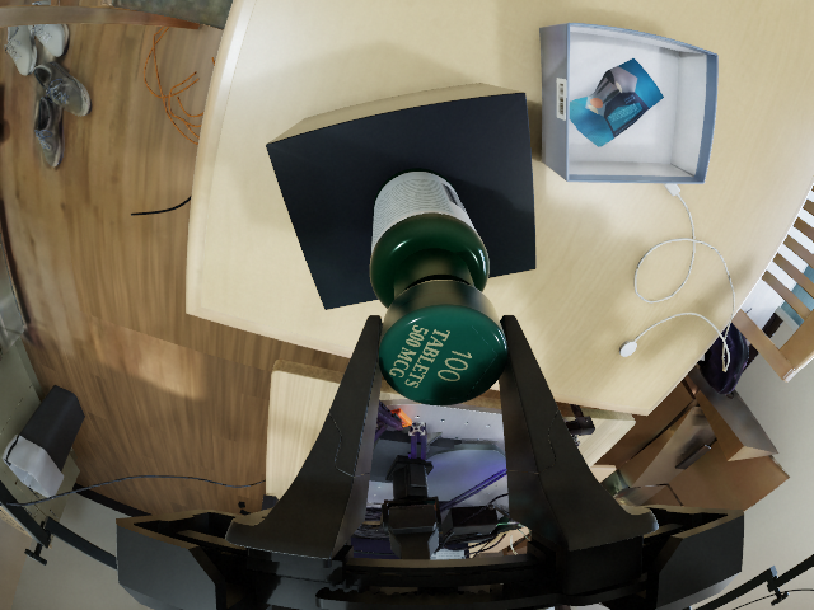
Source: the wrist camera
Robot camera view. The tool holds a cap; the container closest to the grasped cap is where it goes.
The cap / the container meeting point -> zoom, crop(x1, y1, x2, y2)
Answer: crop(360, 240, 540, 420)
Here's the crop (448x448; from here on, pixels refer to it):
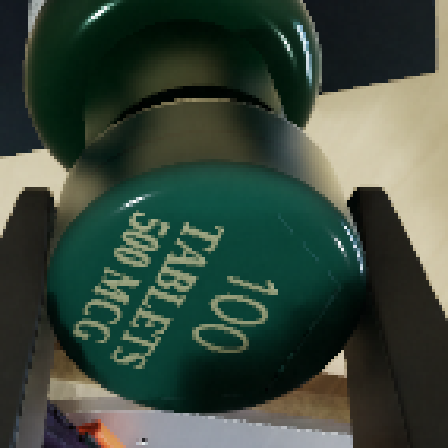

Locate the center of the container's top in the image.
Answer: [194, 176]

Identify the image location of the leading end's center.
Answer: [201, 224]

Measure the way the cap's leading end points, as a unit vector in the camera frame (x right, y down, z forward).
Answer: [0.03, -0.53, 0.85]

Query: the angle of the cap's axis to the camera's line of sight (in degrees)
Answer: 36 degrees

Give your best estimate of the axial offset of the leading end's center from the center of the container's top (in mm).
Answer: 10.4 mm

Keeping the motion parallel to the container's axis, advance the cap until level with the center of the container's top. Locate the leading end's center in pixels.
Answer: [192, 178]

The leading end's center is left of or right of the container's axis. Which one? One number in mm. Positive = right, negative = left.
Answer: -0.4

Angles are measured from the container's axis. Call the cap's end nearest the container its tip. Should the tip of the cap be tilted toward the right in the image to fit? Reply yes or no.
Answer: no

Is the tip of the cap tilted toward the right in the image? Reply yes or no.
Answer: yes

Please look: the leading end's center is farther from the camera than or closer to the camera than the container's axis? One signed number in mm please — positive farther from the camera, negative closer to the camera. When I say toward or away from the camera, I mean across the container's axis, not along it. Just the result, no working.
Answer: 0.3

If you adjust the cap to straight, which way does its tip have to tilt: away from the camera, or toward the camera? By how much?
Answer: Toward the camera, 5 degrees

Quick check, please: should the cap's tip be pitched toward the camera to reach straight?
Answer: Yes
